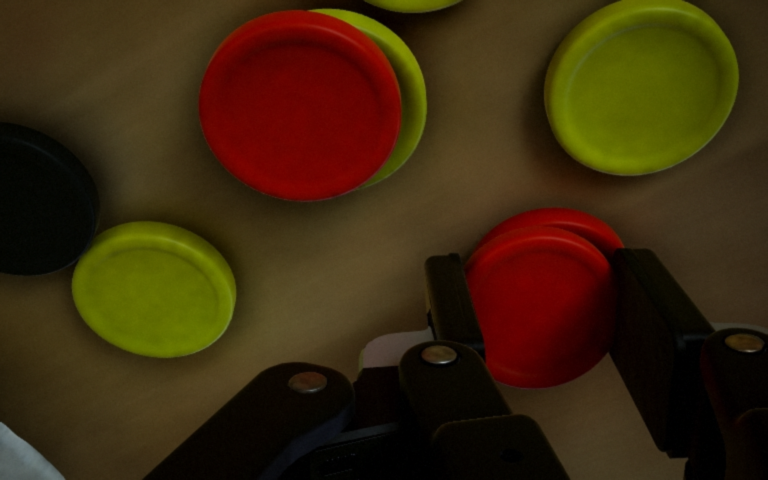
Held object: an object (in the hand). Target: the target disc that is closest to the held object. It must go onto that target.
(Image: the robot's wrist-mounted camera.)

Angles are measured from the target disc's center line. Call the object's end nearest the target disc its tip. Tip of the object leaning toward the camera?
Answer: No
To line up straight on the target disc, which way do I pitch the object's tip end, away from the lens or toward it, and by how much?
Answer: Toward the lens, 15.3°
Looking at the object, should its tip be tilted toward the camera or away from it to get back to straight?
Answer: toward
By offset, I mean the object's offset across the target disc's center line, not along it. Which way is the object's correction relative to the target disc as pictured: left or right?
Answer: Right
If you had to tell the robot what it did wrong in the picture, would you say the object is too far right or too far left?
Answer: I'd say it's too far left.
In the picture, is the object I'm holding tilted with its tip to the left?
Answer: Yes
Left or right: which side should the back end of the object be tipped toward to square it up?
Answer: Left
